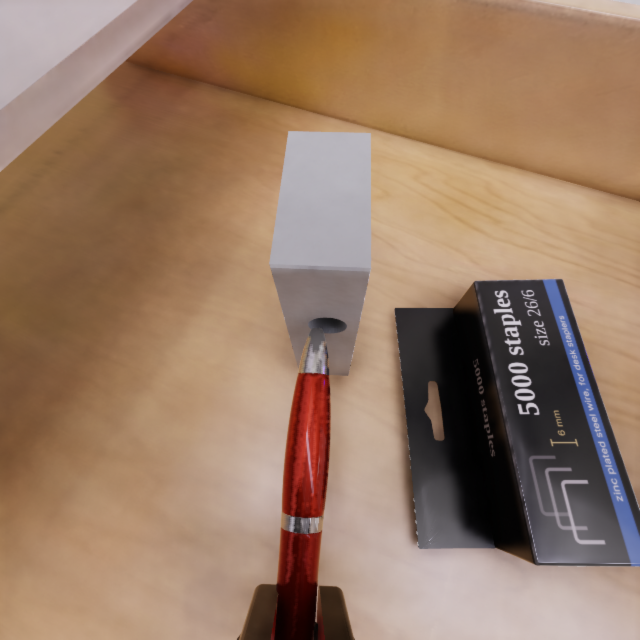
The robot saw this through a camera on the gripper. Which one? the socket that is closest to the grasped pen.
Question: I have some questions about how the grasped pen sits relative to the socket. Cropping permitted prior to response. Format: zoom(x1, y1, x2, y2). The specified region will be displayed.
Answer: zoom(190, 260, 420, 490)
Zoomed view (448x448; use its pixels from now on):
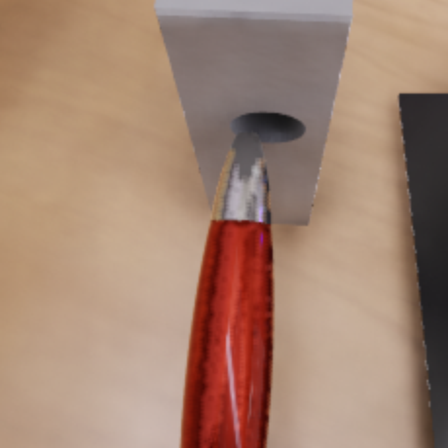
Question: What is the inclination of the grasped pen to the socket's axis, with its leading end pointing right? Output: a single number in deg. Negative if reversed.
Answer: +1
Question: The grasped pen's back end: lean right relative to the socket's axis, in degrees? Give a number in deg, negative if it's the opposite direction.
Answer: -1
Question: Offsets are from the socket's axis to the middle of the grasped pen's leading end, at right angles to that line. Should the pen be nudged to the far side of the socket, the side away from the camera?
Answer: Yes
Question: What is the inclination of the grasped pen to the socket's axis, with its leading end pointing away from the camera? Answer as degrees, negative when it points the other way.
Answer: -7
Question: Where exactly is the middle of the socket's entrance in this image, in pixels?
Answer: [267, 128]
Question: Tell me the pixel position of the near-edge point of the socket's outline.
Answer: [269, 112]
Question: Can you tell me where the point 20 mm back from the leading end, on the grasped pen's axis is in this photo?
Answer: [238, 256]
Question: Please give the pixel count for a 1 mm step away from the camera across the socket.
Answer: 2.3
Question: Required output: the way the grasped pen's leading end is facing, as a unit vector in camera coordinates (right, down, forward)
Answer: [0.07, -0.95, 0.30]
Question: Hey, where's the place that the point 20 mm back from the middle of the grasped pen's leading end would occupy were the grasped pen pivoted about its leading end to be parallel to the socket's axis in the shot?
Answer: [239, 254]
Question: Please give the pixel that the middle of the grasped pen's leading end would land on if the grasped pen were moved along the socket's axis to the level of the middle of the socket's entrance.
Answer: [248, 119]
